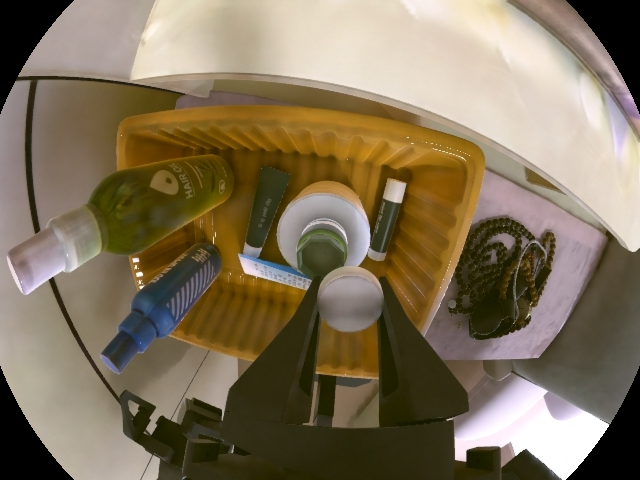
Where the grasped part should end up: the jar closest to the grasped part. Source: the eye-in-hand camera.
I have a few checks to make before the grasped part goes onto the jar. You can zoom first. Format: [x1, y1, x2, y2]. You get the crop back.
[250, 160, 440, 350]
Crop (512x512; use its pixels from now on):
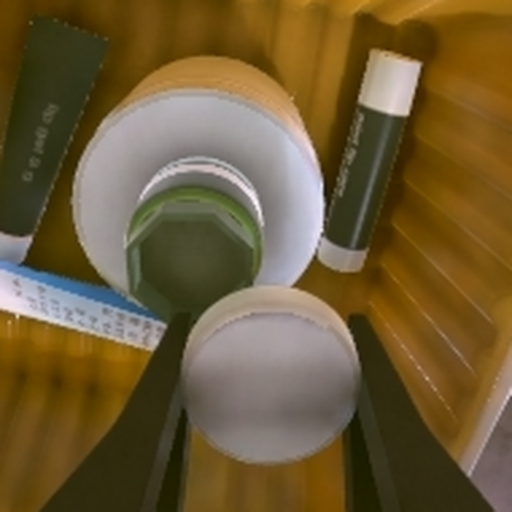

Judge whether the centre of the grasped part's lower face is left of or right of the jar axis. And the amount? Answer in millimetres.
right, 16.5 mm

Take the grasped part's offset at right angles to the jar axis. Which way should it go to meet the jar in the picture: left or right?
Left

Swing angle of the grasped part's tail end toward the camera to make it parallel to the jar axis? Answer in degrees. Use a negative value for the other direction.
-11

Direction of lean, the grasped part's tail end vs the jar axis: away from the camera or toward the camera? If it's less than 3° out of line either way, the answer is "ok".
toward

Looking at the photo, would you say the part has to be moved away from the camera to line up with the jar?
No

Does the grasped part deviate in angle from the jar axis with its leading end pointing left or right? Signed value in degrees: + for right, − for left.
1
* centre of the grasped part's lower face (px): (269, 367)
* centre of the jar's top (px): (189, 273)
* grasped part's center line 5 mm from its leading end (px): (270, 378)
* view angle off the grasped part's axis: 24°
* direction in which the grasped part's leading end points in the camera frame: [0.10, -0.19, 0.98]
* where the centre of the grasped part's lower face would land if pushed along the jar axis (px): (268, 326)
